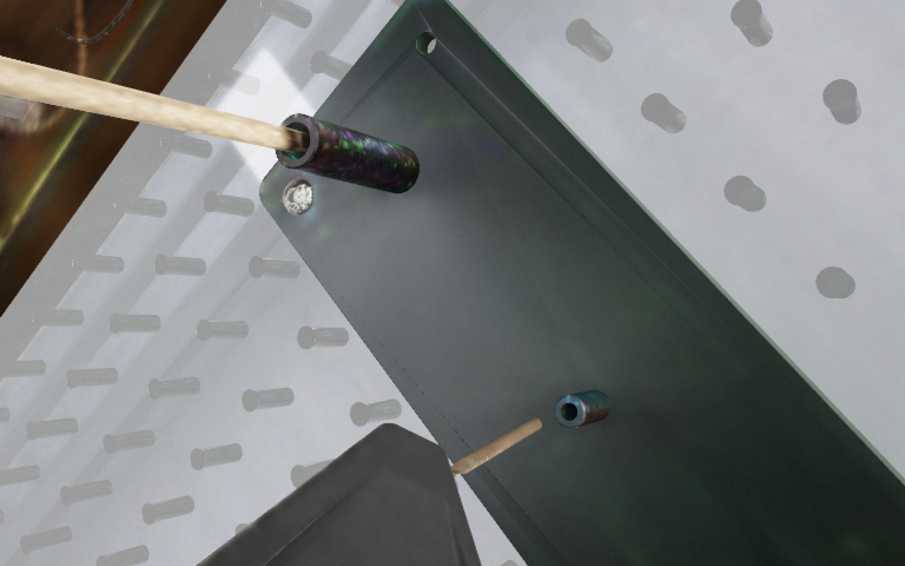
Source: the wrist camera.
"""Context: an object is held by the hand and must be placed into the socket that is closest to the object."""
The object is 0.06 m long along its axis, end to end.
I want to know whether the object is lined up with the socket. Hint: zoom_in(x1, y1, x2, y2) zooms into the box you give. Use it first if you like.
zoom_in(440, 340, 590, 490)
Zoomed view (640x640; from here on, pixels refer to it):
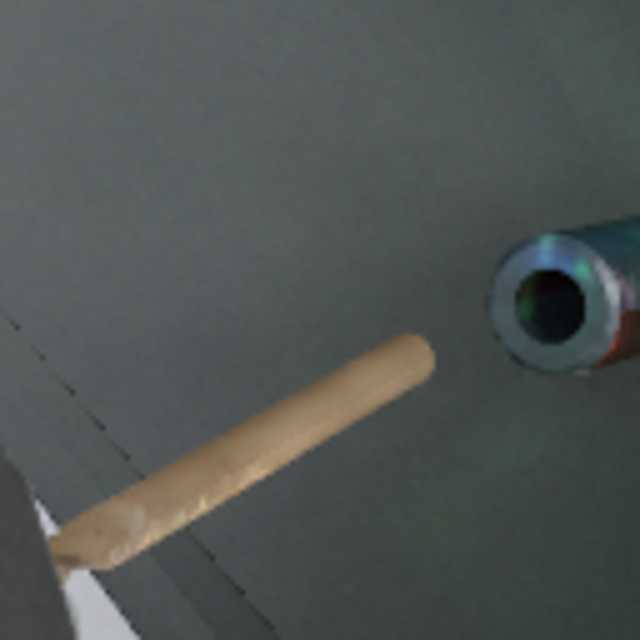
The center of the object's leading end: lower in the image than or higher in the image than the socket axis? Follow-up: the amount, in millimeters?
Lower, 0.7 mm
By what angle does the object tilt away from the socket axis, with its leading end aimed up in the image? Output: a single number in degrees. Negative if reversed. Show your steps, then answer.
Leading end at [412, 356]
30 mm back along its center line: [103, 539]
If it were straight, that would be at [90, 435]
The difference has a component of 103.6 px down in the image
At about 27.1 px/mm, that's 103.6 / 27.1 = 3.8 mm
Its rear end leans asin(3.8 / 30) = 7° that way, so its leading end points up in the image
So: +7
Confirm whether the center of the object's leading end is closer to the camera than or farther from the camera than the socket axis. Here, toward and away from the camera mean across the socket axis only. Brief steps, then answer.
Leading end at [412, 356], socket at [550, 306]
Gap along the axis ≈ 4.9 mm
Pushed straight in, it lands at [455, 346]
Its miss has a component of 101.7 px farther from the camera
Scale that way ≈ 20.34 px/mm
Offset = 101.7 / 20.34 = 5.0 mm
So: Farther
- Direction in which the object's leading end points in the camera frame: [0.47, -0.09, 0.88]
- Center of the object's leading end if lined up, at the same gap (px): [509, 316]
